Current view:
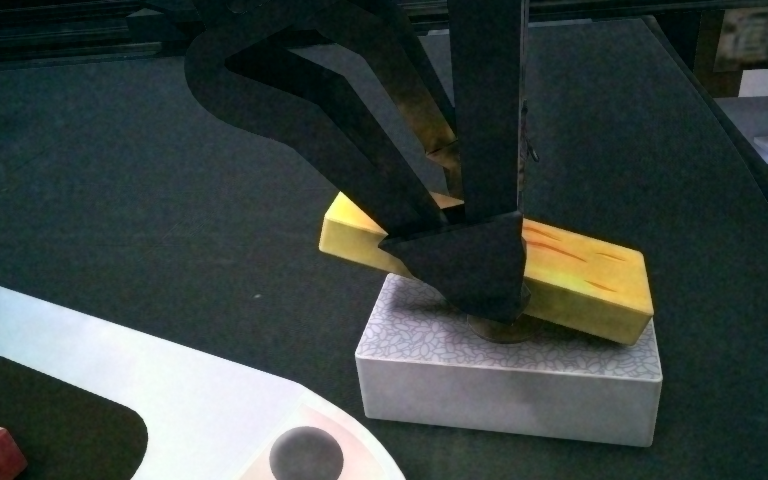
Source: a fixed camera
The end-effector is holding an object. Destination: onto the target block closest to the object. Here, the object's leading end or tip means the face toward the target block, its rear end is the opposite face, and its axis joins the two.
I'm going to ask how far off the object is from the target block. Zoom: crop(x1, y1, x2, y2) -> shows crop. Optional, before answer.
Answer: crop(270, 0, 700, 430)
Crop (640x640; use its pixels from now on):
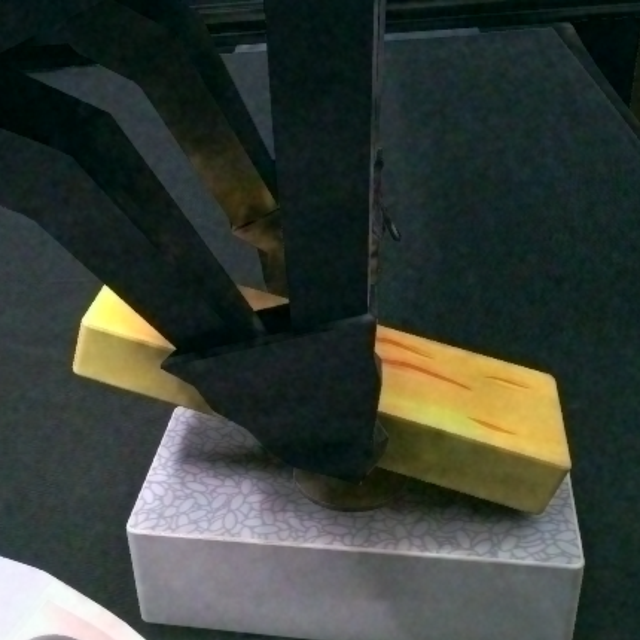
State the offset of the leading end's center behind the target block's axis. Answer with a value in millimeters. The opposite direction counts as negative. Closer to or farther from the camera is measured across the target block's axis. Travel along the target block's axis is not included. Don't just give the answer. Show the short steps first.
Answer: Leading end at (308, 401), target block at (349, 469)
Gap along the axis ≈ 11.9 mm
Pushed straight on, it lands at (311, 459)
Its miss has a component of 10.2 px away from the viewer
Scale that way ≈ 3.65 px/mm
Offset = 10.2 / 3.65 = 2.8 mm
So: 2.8
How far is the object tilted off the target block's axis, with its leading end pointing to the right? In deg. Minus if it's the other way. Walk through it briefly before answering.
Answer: Leading end at (308, 401)
10 mm back along its center line: (325, 352)
If it were straight, that would be at (307, 349)
The difference has a component of 18.7 px to the right
At about 6.36 px/mm, that's 18.7 / 6.36 = 2.9 mm
Its rear end leans asin(2.9 / 10) = 17° that way, so its leading end points to the left
So: -17
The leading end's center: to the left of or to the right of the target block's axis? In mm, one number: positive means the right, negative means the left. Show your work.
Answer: Leading end at (308, 401), target block at (349, 469)
Gap along the axis ≈ 11.9 mm
Pushed straight on, it lands at (311, 459)
Its miss has a component of 38.7 px to the left
Scale that way ≈ 5.98 px/mm
Offset = 38.7 / 5.98 = 6.5 mm
So: -6.5
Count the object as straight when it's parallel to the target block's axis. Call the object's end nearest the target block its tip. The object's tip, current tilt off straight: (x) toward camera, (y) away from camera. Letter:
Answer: y
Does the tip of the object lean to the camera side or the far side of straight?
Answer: It leans to the far side, by 2°.
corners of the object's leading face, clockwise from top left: (114, 301), (528, 423), (542, 521), (68, 377)
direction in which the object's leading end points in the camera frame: [-0.18, 0.80, 0.56]
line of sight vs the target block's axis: 52°
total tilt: 17°
